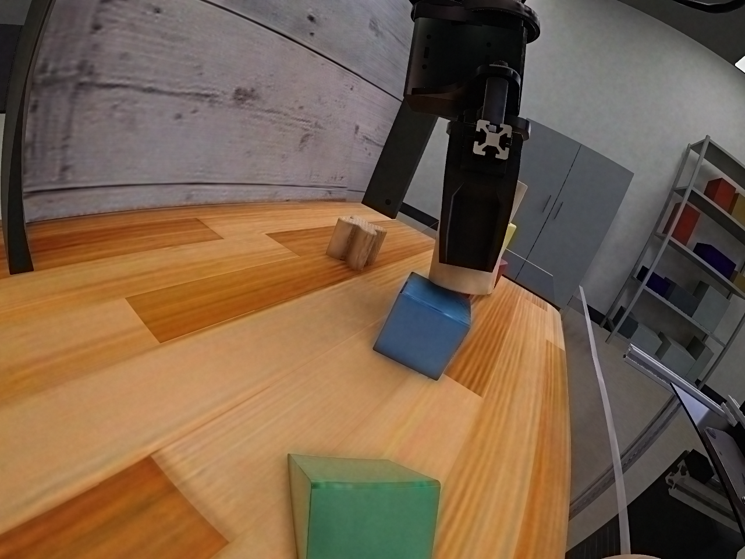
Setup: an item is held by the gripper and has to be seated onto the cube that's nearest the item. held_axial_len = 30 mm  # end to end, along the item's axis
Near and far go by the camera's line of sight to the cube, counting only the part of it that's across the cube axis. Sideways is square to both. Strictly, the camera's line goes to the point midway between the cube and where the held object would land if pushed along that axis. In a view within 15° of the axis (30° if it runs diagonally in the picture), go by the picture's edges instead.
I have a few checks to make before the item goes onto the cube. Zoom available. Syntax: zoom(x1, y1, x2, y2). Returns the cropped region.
zoom(310, 210, 500, 400)
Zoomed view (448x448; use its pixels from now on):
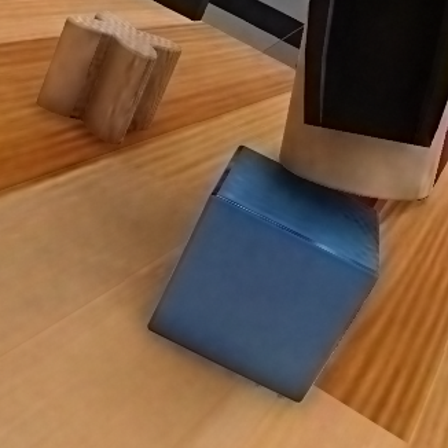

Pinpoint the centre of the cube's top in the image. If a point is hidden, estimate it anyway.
(304, 203)

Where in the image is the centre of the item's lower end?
(354, 175)

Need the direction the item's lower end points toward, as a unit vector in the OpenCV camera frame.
[-0.16, 0.95, 0.25]

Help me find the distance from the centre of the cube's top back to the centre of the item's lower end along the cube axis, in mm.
5 mm

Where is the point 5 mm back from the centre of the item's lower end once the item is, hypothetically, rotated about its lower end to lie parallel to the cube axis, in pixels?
(366, 152)

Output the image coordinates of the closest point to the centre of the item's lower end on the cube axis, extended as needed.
(317, 178)

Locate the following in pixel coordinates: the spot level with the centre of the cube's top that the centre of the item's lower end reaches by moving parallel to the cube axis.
(343, 198)

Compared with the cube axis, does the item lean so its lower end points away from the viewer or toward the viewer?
Toward

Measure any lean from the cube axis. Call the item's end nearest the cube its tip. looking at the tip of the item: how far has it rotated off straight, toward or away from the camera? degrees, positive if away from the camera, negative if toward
-4°

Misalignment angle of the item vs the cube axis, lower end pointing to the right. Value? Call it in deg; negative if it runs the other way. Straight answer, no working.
15

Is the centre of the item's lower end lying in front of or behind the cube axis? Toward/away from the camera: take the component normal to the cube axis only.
Behind

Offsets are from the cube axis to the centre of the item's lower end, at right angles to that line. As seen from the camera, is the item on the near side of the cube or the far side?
far

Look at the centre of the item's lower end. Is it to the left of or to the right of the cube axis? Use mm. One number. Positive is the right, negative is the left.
6
